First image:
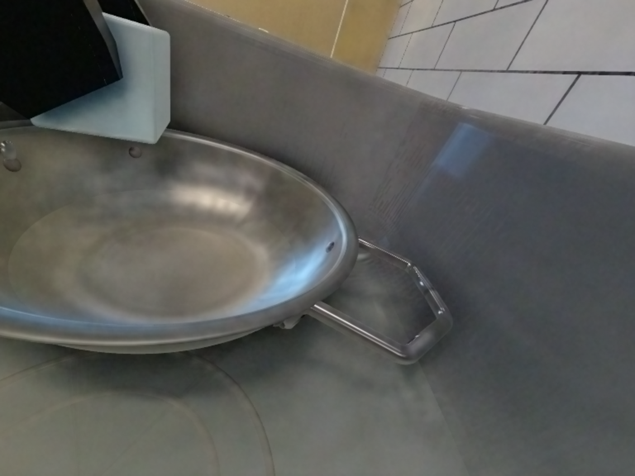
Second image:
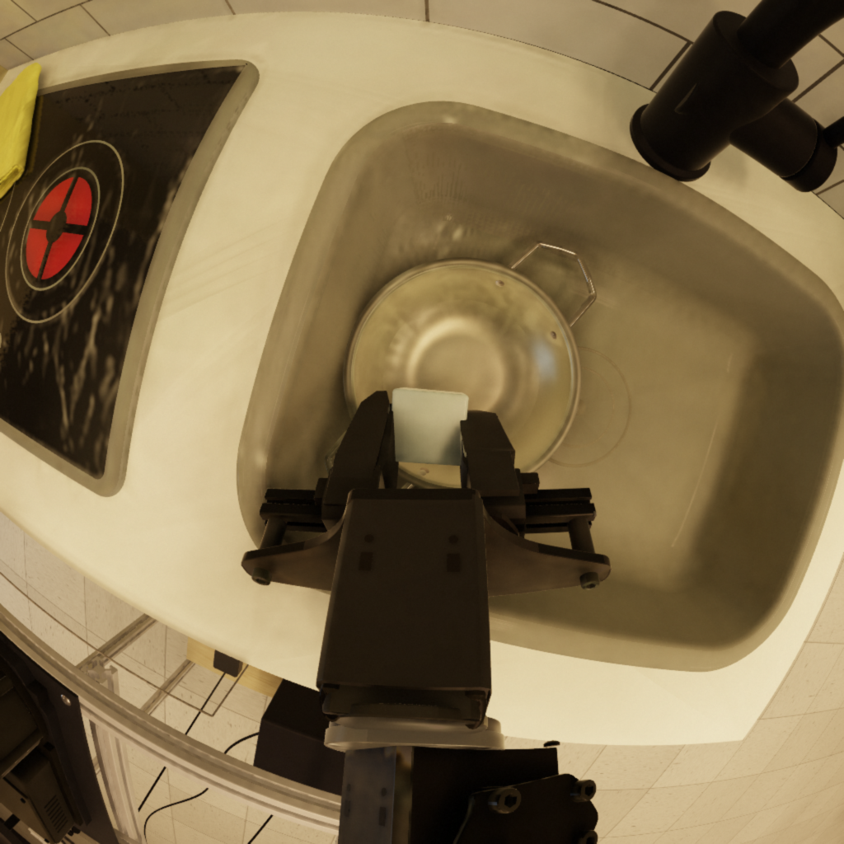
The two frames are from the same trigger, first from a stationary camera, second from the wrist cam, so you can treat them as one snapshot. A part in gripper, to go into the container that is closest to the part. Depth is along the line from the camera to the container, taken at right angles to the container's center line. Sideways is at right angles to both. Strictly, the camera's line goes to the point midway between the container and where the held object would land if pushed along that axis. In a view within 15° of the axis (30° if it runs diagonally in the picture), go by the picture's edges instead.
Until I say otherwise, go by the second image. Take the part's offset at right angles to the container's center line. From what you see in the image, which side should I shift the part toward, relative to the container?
The right
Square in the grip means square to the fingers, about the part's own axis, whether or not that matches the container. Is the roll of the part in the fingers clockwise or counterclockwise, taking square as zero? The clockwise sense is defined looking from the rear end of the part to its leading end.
clockwise
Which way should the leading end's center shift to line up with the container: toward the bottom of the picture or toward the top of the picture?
up
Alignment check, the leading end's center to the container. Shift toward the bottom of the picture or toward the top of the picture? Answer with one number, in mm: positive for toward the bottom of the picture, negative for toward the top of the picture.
-18
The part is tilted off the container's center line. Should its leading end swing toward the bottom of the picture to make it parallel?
yes
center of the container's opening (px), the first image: [187, 183]
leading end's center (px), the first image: [113, 124]
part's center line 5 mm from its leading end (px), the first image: [111, 104]
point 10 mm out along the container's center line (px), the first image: [190, 147]
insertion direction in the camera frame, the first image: [-0.31, 0.81, 0.49]
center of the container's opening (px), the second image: [463, 374]
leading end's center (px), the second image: [431, 419]
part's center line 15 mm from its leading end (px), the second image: [429, 424]
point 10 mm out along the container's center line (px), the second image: [465, 373]
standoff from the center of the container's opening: 8 mm
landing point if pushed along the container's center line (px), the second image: [431, 418]
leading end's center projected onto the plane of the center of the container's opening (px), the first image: [115, 154]
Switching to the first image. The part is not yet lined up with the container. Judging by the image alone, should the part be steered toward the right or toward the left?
Toward the right
